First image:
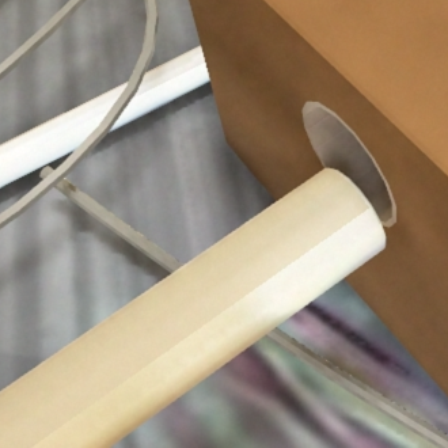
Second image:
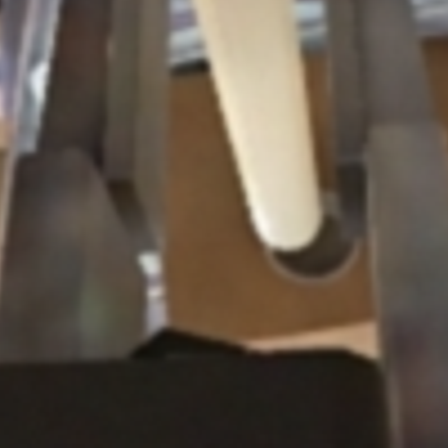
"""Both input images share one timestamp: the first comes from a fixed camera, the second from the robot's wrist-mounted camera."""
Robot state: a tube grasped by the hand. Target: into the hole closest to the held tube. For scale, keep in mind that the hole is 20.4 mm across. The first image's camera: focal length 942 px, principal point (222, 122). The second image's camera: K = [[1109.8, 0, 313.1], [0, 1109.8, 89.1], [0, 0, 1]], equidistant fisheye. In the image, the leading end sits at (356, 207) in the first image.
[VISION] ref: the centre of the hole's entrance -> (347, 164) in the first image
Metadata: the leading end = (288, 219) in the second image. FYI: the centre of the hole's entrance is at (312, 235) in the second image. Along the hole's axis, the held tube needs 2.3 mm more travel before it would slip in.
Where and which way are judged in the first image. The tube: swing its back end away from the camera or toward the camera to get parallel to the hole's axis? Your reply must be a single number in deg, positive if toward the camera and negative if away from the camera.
-0.2
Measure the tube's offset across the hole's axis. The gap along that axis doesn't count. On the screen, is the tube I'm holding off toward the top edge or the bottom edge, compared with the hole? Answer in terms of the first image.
bottom
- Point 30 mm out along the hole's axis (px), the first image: (183, 277)
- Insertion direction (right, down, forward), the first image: [0.82, -0.53, 0.23]
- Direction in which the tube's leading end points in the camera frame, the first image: [0.82, -0.53, 0.23]
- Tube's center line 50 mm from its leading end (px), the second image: (269, 126)
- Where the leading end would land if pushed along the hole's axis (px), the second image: (289, 223)
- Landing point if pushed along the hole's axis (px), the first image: (368, 198)
